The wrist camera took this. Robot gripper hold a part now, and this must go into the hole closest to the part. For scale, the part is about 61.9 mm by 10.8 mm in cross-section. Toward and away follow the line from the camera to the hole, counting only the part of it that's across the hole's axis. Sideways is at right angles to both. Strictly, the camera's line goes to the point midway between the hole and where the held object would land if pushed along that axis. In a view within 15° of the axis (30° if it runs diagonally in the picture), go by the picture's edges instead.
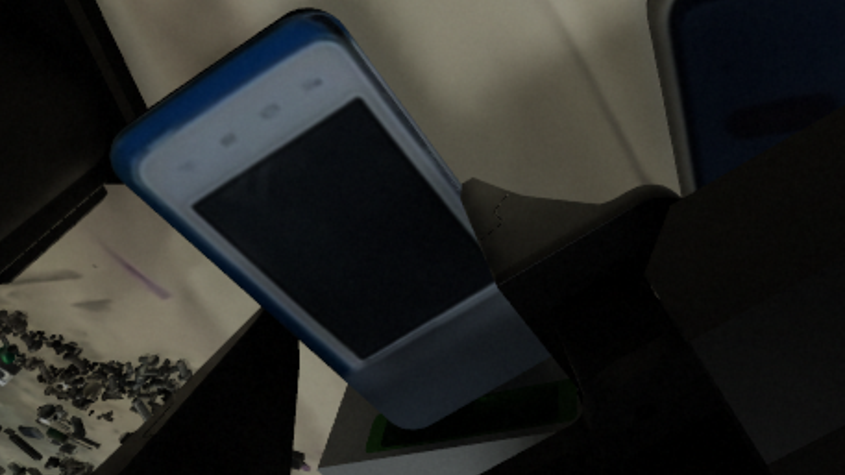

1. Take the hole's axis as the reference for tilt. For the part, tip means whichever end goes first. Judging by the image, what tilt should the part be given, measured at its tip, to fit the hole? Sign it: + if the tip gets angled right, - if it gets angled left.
-5°

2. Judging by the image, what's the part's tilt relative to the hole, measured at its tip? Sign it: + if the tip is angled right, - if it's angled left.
5°

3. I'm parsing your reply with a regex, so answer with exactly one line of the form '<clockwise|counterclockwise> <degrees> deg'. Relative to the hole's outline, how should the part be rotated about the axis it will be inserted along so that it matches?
clockwise 18 deg

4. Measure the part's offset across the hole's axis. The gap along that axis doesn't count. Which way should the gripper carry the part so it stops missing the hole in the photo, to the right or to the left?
It should carry it to the left.
